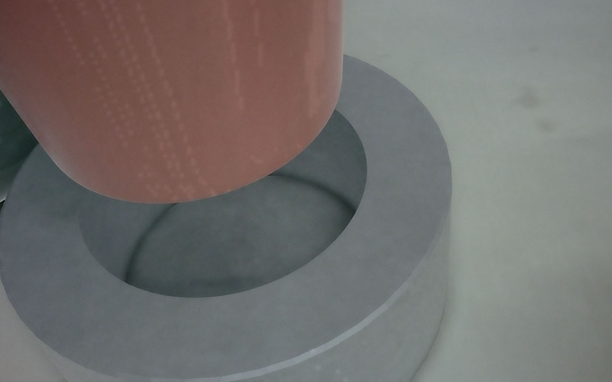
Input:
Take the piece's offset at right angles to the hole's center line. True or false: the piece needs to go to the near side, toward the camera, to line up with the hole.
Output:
False
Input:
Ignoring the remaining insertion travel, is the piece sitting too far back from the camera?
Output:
No.
